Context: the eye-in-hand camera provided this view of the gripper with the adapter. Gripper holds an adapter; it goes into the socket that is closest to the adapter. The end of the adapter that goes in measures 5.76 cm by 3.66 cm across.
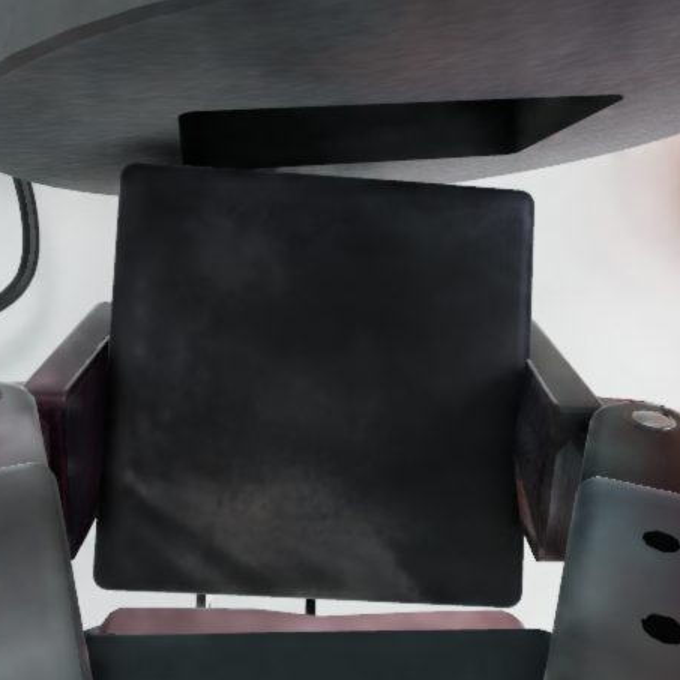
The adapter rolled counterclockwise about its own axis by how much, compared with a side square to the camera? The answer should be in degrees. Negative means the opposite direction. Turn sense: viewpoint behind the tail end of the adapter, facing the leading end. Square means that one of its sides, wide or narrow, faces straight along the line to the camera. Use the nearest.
-1.4

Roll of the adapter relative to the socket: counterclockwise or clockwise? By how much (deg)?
counterclockwise, 8.4 degrees

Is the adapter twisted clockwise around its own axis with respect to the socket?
no

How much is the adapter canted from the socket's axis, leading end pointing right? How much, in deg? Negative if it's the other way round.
9.3

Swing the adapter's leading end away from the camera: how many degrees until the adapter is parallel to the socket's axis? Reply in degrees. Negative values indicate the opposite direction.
-1.3

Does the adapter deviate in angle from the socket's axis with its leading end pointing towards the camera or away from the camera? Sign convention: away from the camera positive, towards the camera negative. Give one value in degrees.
1.3

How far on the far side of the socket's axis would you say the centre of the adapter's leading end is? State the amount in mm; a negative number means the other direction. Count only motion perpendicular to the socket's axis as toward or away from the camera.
6.5
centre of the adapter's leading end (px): [328, 193]
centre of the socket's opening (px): [382, 137]
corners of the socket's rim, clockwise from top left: [178, 111], [635, 93], [513, 154], [181, 173]
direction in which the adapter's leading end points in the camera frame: [0.07, -1.00, 0.07]
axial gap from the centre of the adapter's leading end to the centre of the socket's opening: 6.5 mm
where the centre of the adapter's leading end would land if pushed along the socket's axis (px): [324, 152]
